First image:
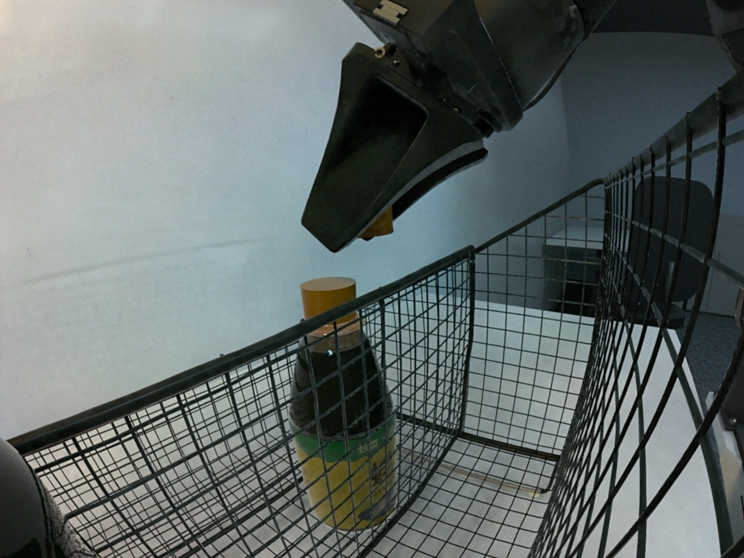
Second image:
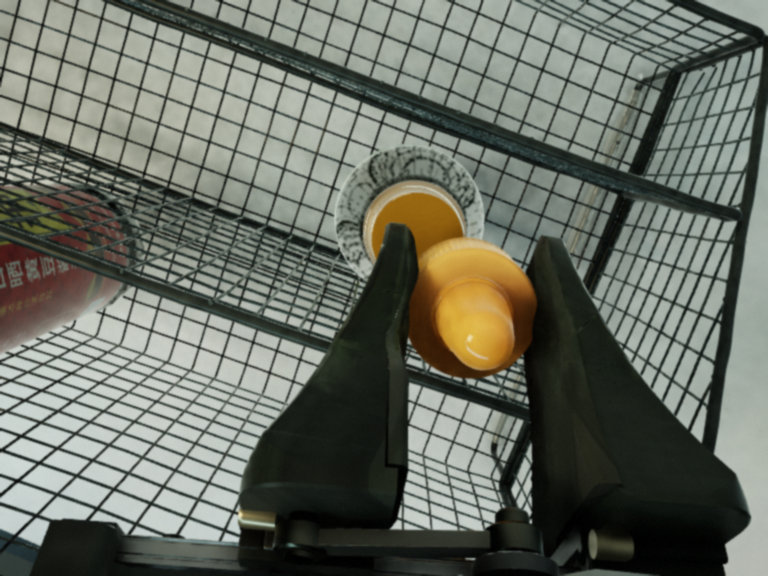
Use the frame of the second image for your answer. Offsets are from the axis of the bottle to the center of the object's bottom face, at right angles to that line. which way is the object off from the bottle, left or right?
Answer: right
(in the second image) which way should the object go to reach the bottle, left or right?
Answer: left
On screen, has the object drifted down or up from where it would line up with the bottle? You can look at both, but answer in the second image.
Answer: Down
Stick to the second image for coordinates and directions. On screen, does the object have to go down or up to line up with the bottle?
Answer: Up
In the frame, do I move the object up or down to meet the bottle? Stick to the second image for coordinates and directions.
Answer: up
